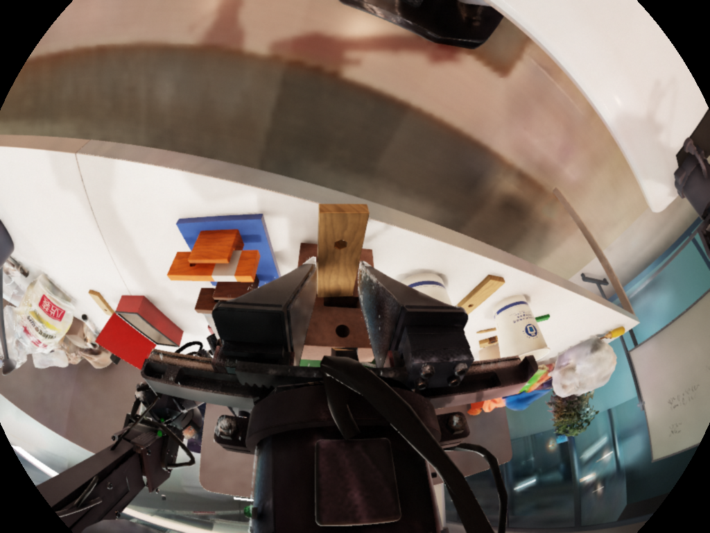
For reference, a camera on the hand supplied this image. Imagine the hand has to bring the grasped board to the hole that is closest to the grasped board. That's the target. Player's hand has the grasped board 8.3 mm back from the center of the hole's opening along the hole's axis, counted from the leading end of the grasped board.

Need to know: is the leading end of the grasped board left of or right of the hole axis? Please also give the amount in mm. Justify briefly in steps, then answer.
Leading end at (334, 292), hole at (342, 301)
Gap along the axis ≈ 8.3 mm
Pushed straight in, it lands at (333, 298)
Its miss has a component of 9.5 px left
Scale that way ≈ 1.3 px/mm
Offset = 9.5 / 1.3 = 7.3 mm
Answer: left, 7.3 mm
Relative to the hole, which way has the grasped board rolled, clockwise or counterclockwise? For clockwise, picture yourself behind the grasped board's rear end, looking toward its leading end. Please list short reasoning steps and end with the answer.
Across its leading end, its midline runs from (317, 293) to (351, 291)
Matched to the hole, that would run from (317, 291) to (352, 293)
So it's rolled about 5° counterclockwise
Answer: counterclockwise
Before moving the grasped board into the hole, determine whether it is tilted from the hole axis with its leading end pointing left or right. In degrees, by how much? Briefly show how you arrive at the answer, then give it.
Leading end at (334, 292)
50 mm back along its center line: (339, 247)
If it were straight, that would be at (344, 247)
The difference has a component of 5.4 px left
At about 1.67 px/mm, that's 5.4 / 1.67 = 3.2 mm
Its rear end leans asin(3.2 / 50) = 4° that way, so its leading end points right
Answer: right, 4°
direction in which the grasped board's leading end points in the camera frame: [-0.12, 0.62, 0.78]
